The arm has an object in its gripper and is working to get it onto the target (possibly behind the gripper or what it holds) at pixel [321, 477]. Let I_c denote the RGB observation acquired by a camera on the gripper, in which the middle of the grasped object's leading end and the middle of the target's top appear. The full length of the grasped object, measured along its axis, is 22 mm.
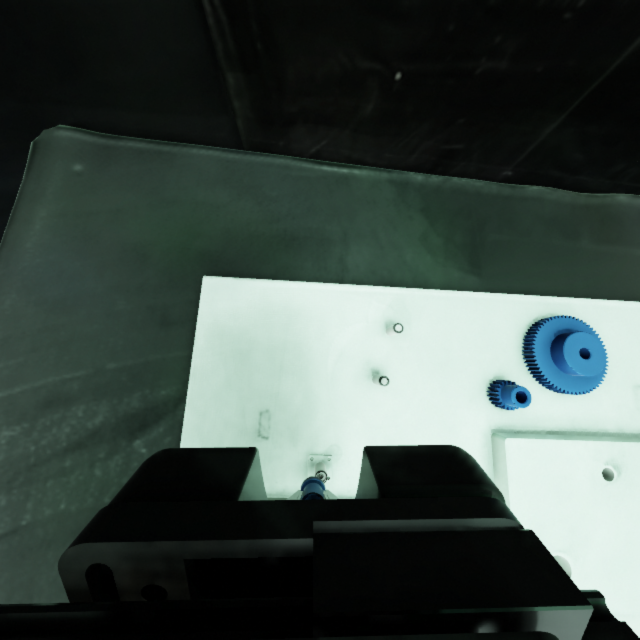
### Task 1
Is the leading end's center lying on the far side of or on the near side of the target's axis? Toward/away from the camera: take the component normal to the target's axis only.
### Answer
Near side
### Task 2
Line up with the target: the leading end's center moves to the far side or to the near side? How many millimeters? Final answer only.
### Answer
3.5 mm to the far side
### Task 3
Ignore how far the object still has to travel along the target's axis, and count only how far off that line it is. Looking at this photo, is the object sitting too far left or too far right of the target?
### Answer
It's sitting too far left.
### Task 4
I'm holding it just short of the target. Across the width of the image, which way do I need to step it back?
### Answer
To the right.
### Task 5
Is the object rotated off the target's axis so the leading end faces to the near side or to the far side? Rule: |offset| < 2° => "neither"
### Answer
Near side
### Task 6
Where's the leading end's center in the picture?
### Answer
[313, 488]
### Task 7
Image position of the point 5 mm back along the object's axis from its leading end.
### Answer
[313, 494]
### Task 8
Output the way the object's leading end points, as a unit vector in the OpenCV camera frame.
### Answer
[-0.02, 0.08, 1.00]
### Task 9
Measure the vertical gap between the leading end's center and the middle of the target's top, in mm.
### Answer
21.4
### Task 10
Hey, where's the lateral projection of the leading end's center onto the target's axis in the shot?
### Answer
[323, 494]
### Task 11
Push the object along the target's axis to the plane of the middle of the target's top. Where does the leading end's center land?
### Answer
[312, 472]
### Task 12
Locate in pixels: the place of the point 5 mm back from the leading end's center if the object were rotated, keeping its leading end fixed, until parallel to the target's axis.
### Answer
[313, 493]
